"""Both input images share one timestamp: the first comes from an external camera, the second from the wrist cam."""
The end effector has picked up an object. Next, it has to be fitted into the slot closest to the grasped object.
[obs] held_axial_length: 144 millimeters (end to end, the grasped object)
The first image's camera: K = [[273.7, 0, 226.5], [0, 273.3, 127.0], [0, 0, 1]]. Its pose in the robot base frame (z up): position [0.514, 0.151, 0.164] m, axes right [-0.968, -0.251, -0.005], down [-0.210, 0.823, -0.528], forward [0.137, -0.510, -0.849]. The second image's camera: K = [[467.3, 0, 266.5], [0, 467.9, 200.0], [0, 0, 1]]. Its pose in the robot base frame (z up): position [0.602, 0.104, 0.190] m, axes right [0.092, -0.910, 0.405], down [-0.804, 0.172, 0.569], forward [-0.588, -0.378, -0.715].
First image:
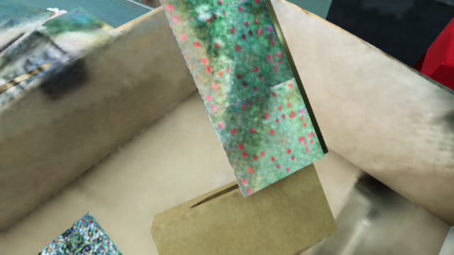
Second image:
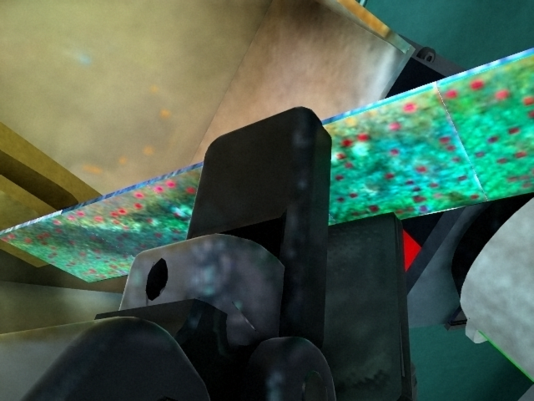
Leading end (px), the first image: (287, 173)
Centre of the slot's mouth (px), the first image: (234, 187)
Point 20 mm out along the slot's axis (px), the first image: (216, 139)
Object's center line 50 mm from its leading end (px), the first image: (229, 30)
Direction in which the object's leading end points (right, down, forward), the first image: [0.39, 0.92, 0.11]
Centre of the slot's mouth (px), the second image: (26, 176)
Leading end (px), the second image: (52, 257)
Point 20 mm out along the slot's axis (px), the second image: (74, 156)
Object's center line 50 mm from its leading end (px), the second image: (180, 223)
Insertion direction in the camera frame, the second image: [-0.87, 0.26, 0.42]
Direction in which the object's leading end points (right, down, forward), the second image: [-0.83, 0.22, 0.51]
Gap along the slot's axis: 2 mm
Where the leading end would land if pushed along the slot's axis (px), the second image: (48, 258)
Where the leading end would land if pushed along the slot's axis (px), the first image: (289, 177)
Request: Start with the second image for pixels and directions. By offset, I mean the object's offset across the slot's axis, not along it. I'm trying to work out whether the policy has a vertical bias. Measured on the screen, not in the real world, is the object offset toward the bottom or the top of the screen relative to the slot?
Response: Bottom
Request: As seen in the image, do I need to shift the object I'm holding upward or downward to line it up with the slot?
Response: upward
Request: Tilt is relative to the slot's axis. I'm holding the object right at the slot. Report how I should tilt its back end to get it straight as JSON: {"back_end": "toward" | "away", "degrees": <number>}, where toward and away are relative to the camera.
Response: {"back_end": "away", "degrees": 6}
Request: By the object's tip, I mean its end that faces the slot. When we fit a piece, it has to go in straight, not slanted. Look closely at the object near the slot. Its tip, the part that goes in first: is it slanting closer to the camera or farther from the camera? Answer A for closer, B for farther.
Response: B
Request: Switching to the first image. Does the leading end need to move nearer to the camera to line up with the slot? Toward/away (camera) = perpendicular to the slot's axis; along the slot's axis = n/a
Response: No
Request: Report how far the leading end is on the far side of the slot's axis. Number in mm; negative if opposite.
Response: -15
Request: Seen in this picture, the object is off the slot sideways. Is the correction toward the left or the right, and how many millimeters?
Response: Toward the left, 20 mm
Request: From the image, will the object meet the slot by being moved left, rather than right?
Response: Yes
